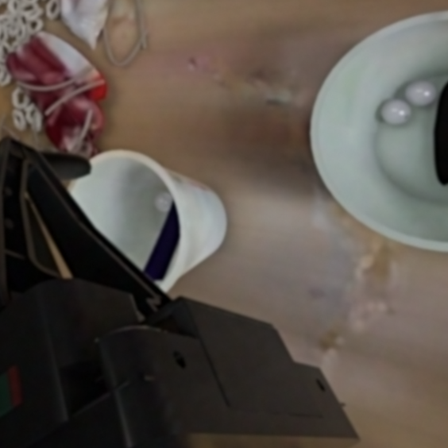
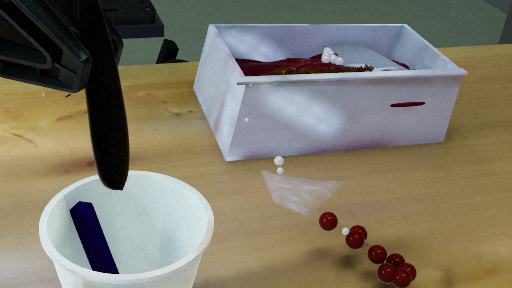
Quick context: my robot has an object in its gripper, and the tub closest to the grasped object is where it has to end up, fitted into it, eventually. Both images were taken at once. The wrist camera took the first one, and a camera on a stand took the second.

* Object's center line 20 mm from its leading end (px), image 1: (57, 167)
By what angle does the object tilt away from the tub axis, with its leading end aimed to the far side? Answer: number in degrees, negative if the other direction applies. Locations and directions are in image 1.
6
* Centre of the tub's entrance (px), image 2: (128, 219)
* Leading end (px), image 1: (86, 169)
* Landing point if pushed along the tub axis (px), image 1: (137, 171)
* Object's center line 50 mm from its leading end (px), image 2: (99, 63)
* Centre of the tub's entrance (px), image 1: (117, 227)
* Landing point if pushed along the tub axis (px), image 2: (118, 265)
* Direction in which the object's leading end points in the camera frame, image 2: [-0.02, 0.82, 0.57]
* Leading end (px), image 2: (116, 187)
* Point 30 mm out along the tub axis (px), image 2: (128, 161)
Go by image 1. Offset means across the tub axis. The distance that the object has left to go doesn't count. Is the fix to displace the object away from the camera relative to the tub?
Yes
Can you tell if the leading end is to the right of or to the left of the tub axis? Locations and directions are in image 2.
Left
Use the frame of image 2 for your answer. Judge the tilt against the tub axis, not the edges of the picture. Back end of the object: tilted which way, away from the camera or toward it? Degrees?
Toward the camera, 2°
